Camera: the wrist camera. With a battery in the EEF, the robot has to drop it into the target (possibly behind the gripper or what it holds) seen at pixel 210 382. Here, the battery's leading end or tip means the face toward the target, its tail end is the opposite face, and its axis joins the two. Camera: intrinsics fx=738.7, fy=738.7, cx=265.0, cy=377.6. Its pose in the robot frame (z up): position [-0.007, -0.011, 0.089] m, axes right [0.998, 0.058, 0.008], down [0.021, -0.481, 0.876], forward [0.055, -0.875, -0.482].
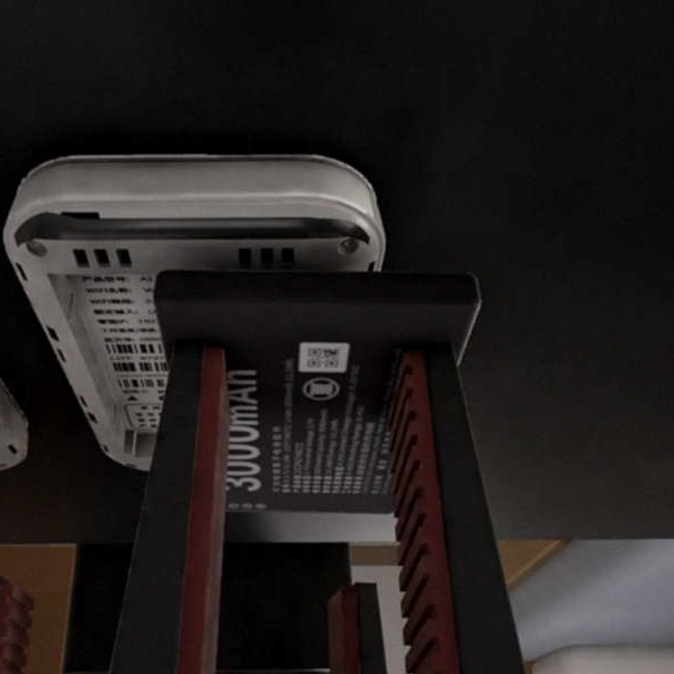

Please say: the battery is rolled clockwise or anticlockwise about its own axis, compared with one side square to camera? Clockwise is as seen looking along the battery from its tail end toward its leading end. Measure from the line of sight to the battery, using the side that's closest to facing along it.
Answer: clockwise
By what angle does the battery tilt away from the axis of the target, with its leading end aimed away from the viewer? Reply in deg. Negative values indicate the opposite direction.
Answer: 5
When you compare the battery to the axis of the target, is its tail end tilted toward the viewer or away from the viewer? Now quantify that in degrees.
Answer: 5 deg toward
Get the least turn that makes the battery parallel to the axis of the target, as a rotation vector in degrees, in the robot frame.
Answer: [5, 2, 0]
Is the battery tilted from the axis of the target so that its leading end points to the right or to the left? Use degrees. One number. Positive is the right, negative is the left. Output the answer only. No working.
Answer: 2
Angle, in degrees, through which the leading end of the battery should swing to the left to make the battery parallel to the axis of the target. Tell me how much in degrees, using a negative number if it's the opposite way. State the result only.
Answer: 2
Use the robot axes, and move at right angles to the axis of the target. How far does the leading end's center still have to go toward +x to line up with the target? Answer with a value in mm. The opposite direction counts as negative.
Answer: -18.8
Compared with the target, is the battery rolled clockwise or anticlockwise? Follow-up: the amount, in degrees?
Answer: 1 deg anticlockwise
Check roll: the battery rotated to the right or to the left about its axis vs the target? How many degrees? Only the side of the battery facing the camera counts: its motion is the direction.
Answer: 1 deg left
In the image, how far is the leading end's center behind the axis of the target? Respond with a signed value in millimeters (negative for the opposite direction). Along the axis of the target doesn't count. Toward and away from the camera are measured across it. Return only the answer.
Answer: -10.0
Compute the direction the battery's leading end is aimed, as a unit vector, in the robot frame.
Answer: [0.04, -0.09, -1.00]
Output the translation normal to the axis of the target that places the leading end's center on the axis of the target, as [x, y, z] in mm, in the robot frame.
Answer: [-18.8, -11.0, 0.0]
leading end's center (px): (306, 402)
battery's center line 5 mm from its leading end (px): (306, 424)
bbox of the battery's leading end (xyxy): [155, 266, 477, 489]
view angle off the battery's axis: 58 deg
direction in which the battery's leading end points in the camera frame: [0.02, -0.83, 0.56]
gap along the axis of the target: 9.7 mm
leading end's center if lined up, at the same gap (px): (209, 424)
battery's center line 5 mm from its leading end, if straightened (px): (307, 425)
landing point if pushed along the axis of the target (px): (304, 358)
